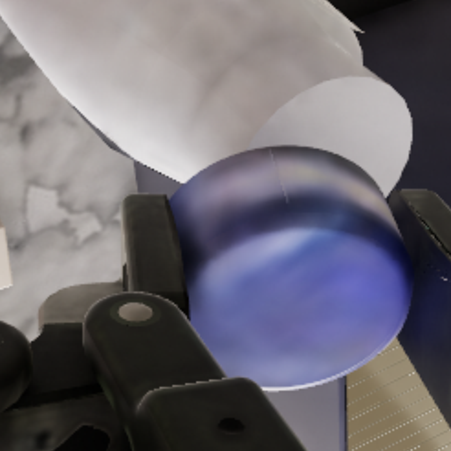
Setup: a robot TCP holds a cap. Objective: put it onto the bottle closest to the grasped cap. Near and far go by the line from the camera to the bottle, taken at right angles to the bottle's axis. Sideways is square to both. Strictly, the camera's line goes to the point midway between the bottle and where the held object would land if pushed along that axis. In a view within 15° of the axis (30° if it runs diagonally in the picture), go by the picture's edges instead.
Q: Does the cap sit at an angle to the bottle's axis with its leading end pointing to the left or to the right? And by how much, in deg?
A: 19° right

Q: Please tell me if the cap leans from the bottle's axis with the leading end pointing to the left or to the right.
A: Right
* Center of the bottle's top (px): (323, 169)
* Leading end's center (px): (269, 239)
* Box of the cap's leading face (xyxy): [151, 144, 388, 321]
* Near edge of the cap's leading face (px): (202, 165)
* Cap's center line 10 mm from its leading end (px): (279, 282)
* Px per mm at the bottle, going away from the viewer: 4.0
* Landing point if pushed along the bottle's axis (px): (236, 202)
